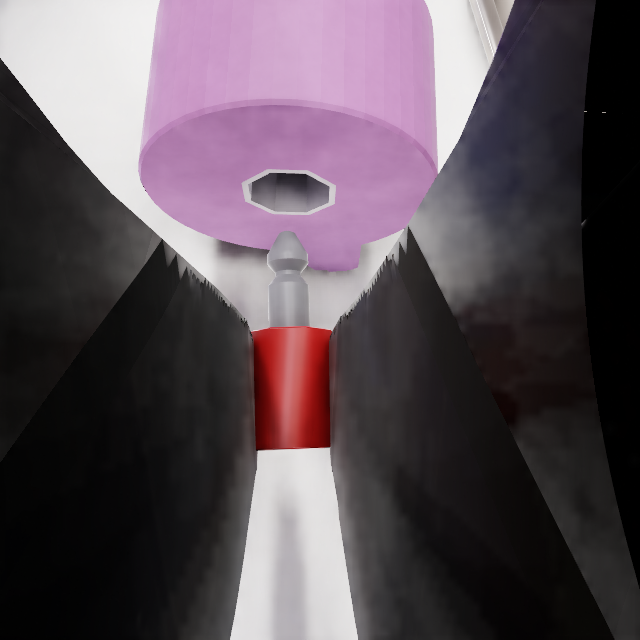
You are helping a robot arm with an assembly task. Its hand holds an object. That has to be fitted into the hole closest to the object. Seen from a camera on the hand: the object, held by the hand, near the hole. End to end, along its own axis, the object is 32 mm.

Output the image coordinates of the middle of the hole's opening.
(289, 193)

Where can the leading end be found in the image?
(286, 232)

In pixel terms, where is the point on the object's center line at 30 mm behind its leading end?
(292, 438)

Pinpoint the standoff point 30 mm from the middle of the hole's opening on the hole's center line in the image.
(281, 380)

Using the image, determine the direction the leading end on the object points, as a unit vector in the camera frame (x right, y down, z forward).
[-0.03, -0.98, 0.18]

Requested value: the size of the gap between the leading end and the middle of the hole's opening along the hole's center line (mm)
8.5 mm

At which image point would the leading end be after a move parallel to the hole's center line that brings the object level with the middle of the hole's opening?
(289, 181)

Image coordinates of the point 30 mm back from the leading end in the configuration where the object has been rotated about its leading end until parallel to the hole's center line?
(278, 436)

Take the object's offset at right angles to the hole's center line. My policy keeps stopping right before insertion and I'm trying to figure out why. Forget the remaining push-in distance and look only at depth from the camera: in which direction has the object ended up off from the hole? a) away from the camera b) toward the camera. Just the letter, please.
b

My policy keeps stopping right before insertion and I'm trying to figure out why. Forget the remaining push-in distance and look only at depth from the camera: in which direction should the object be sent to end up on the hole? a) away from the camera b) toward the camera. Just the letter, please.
a

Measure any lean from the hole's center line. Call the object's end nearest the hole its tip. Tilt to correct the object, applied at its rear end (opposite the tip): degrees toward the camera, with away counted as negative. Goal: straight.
7°

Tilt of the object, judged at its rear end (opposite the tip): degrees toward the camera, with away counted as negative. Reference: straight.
-7°

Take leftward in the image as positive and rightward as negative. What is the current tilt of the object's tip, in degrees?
4°

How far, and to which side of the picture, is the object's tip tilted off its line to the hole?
4° to the left
